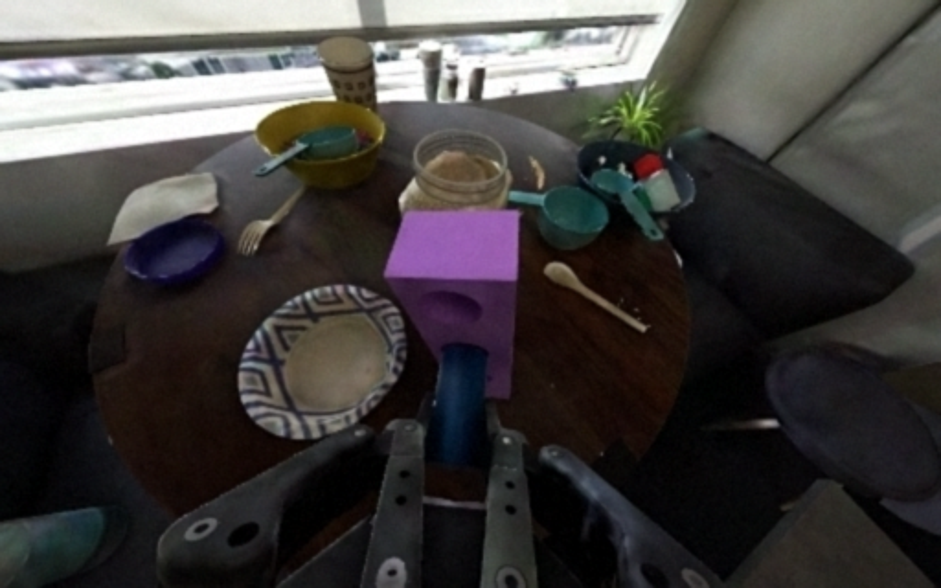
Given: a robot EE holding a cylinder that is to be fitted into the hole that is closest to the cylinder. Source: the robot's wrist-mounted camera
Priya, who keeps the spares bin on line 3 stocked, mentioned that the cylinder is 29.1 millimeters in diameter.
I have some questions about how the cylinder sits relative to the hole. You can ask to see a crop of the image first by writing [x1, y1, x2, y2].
[360, 330, 550, 520]
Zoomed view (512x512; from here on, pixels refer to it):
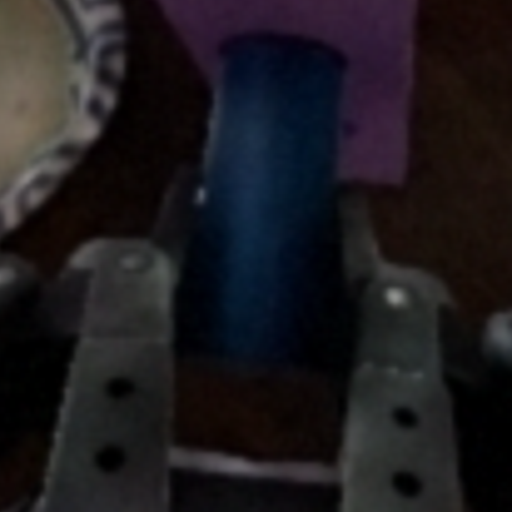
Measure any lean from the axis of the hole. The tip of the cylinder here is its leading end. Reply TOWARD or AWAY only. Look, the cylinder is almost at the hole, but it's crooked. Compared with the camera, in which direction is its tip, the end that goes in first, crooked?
AWAY
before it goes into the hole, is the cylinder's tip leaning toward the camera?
no
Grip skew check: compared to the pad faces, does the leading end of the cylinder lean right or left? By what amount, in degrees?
right, 1 degree
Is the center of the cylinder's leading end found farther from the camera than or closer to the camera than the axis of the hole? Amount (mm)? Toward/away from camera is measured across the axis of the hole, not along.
Can't tell exactly from this view: somewhere between 9.0 mm closer and 6.0 mm farther. I'd look again from closer, or from another side.
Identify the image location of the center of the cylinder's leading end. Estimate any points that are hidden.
(283, 69)
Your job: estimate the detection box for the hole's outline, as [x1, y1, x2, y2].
[217, 31, 348, 80]
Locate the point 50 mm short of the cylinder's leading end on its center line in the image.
(254, 307)
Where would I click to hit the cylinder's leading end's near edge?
(286, 40)
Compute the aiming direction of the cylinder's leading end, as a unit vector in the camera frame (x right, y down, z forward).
[0.10, -0.78, 0.62]
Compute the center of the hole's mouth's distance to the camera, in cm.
17.9 cm
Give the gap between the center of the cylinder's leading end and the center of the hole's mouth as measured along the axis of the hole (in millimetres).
3.0 mm
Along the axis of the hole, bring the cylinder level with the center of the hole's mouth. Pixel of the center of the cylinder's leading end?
(284, 57)
